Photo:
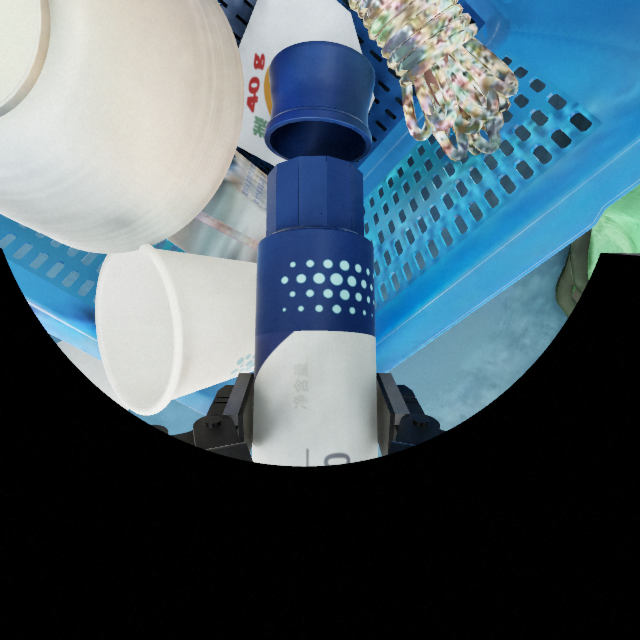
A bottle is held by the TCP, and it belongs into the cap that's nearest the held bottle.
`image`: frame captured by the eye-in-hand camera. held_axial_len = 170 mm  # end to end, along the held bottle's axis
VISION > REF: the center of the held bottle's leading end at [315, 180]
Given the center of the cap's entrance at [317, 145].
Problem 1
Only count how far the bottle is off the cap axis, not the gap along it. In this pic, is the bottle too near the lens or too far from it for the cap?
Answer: Too near
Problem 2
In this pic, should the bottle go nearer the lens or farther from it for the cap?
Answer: Farther
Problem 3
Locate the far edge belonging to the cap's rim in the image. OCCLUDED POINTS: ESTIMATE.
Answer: [316, 164]
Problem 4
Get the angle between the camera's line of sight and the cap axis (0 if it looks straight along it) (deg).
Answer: 65
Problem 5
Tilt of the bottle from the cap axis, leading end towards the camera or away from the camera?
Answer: away
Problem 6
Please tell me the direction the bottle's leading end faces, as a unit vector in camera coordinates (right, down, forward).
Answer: [0.00, -0.99, 0.16]
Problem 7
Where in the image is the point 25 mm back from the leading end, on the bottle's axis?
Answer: [315, 235]
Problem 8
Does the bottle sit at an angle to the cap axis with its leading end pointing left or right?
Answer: left
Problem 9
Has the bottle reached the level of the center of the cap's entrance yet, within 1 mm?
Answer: no
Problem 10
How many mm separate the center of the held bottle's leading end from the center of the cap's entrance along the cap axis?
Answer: 18 mm
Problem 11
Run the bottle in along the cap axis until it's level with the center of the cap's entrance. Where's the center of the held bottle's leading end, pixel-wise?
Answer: [318, 140]
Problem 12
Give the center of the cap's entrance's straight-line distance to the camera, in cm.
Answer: 20.7 cm
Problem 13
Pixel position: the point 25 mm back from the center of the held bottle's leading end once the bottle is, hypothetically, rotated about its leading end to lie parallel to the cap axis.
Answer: [312, 237]
